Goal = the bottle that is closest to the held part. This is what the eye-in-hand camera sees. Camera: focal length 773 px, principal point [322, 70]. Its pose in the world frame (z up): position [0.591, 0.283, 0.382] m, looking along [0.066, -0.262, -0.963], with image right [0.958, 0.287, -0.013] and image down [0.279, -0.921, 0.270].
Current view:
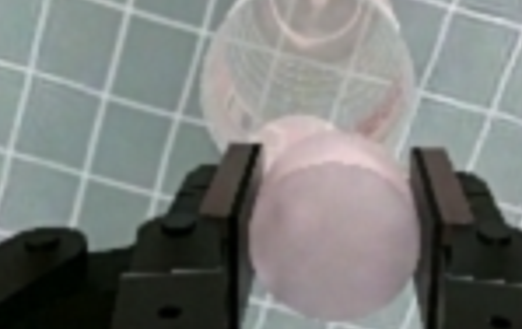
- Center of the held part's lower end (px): [335, 203]
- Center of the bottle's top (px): [299, 169]
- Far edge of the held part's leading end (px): [331, 274]
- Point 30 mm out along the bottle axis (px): [293, 232]
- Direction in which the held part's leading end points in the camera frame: [0.02, -0.17, 0.99]
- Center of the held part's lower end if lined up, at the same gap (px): [295, 204]
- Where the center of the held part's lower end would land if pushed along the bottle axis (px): [334, 168]
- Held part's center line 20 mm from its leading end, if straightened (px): [335, 252]

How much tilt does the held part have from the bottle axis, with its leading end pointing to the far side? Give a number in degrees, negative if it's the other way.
6

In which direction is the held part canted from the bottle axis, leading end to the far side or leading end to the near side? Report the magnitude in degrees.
Far side, 6 degrees

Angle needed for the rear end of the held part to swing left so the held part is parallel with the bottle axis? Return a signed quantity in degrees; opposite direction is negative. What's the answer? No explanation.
-1

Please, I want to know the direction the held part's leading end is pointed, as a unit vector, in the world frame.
[0.04, -0.10, -0.99]

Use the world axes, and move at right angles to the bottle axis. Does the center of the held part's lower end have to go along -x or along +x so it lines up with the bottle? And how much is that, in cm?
-x, 0.76 cm

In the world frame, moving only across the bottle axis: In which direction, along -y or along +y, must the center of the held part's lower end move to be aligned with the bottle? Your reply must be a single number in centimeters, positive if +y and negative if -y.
-0.25

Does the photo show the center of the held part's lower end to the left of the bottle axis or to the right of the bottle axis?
Right

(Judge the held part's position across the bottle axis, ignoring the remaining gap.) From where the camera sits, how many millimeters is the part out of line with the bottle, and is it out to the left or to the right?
8.0 mm, to the right
